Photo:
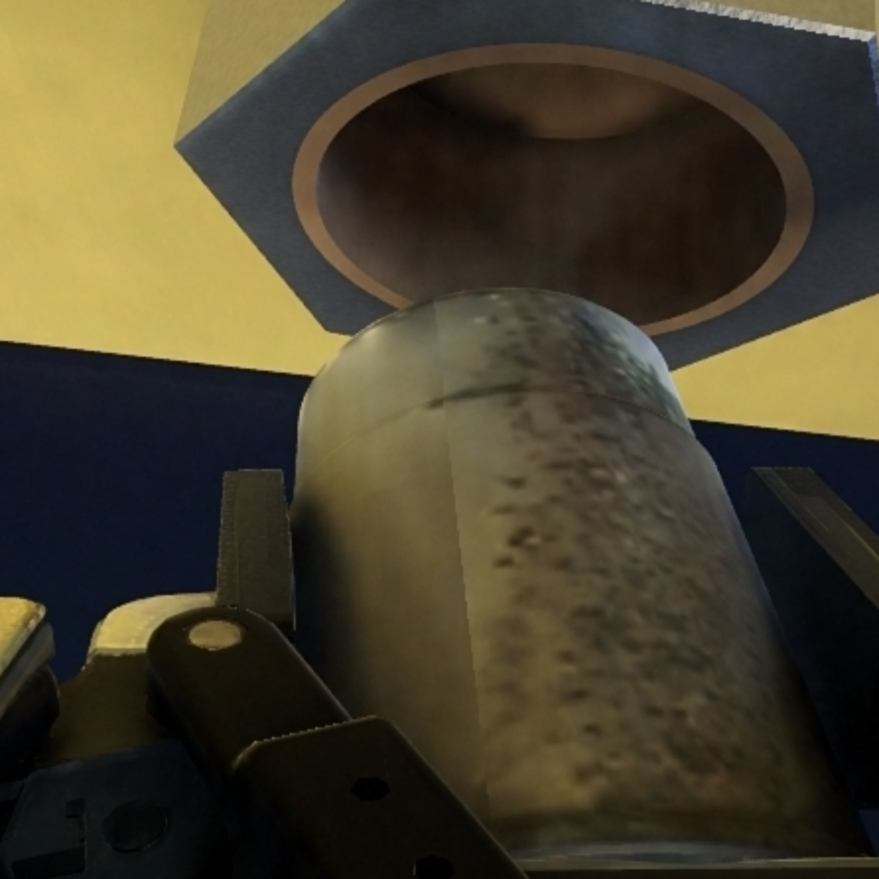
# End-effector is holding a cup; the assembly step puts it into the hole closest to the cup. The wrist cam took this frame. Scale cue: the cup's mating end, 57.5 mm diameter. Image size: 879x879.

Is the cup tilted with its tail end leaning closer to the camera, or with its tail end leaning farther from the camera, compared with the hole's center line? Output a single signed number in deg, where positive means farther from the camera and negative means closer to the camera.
-12
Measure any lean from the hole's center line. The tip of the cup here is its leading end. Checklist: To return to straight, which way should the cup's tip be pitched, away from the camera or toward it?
The tip should be pitched 12° toward the camera.
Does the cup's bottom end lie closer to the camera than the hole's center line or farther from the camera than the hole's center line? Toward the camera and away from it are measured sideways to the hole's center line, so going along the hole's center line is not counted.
Farther
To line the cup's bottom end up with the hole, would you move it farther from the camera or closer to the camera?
Closer
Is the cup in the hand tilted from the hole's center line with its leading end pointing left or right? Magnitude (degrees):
12° left
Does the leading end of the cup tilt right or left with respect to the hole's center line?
Left
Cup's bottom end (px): (481, 408)
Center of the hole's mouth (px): (542, 217)
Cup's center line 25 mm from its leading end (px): (505, 571)
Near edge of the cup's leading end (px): (483, 281)
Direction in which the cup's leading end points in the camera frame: [-0.02, -0.77, 0.64]
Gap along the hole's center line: 23.2 mm
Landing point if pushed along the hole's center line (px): (498, 258)
